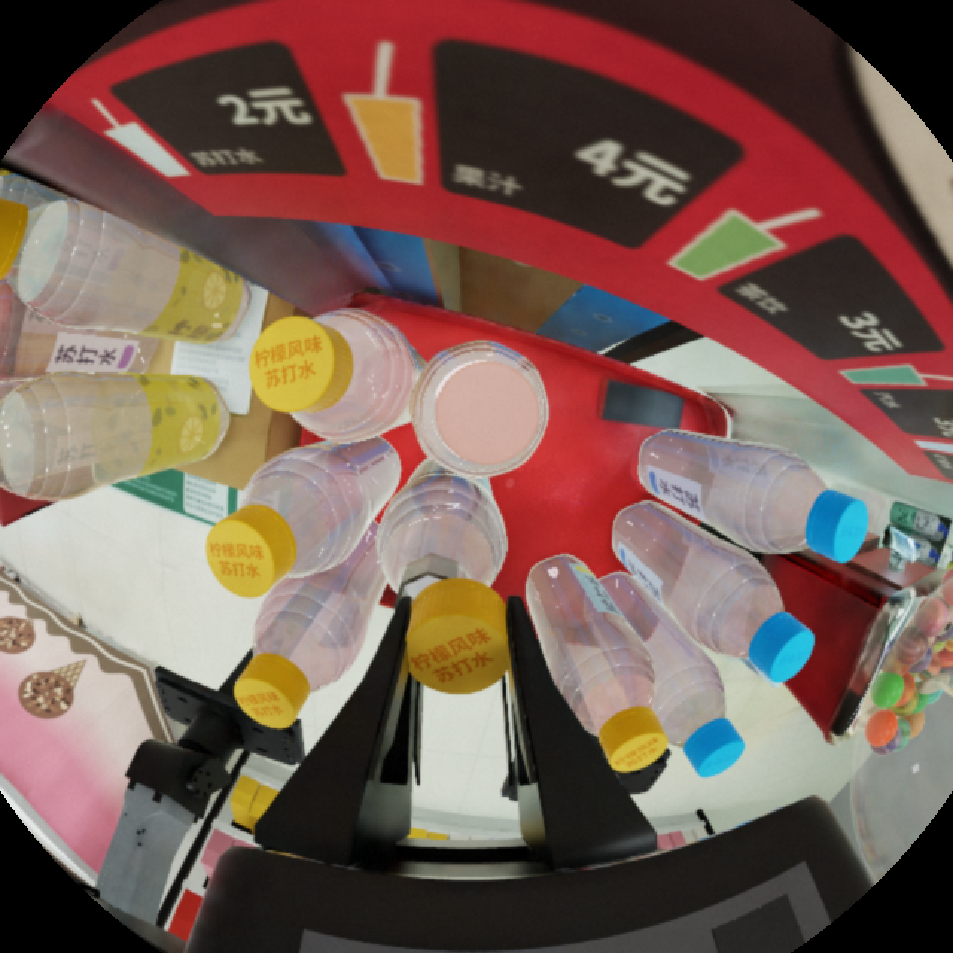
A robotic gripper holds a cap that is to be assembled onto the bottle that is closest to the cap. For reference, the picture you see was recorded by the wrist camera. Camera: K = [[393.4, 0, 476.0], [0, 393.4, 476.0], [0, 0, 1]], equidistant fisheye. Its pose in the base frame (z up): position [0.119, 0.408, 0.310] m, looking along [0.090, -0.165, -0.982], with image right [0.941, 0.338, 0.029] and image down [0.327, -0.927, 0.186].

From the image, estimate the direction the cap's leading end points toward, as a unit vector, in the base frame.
[0.00, 0.05, -1.00]
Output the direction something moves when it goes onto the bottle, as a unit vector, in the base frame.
[0.00, 0.00, -1.00]
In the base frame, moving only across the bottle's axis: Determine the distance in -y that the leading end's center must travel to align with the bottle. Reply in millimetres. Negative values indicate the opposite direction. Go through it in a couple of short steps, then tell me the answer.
Move right ≈ -9.1 mm, along [0.97, 0.24, 0.00]
Move away from the camera ≈ -0.1 mm, along [0.24, -0.97, 0.00]
y: -9.1 × 0.24 + -0.1 × -0.97 = -2.1 mm
Answer: +2.1
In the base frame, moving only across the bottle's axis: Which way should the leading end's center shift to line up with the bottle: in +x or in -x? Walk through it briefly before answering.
Move right ≈ -9.1 mm, along [0.97, 0.24, 0.00]
Move away from the camera ≈ -0.1 mm, along [0.24, -0.97, 0.00]
x: -9.1 × 0.97 + -0.1 × 0.24 = -8.9 mm
Answer: -x
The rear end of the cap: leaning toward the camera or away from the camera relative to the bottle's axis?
away
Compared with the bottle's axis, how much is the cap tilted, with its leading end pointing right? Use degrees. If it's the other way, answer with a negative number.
+1
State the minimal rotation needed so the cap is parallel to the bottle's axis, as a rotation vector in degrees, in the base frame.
[-3, 0, 0]
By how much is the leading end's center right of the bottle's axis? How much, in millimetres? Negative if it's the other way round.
+9.1
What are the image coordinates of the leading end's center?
(458, 621)
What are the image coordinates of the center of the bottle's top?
(431, 606)
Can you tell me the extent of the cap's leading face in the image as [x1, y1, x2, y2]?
[409, 577, 509, 658]
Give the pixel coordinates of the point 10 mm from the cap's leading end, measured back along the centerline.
(457, 640)
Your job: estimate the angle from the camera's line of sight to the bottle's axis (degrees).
30
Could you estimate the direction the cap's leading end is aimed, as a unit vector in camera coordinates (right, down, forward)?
[-0.01, -0.23, 0.97]
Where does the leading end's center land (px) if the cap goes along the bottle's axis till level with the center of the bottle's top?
(459, 609)
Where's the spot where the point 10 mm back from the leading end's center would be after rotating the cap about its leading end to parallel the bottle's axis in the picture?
(458, 638)
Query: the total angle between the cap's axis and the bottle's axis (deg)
3
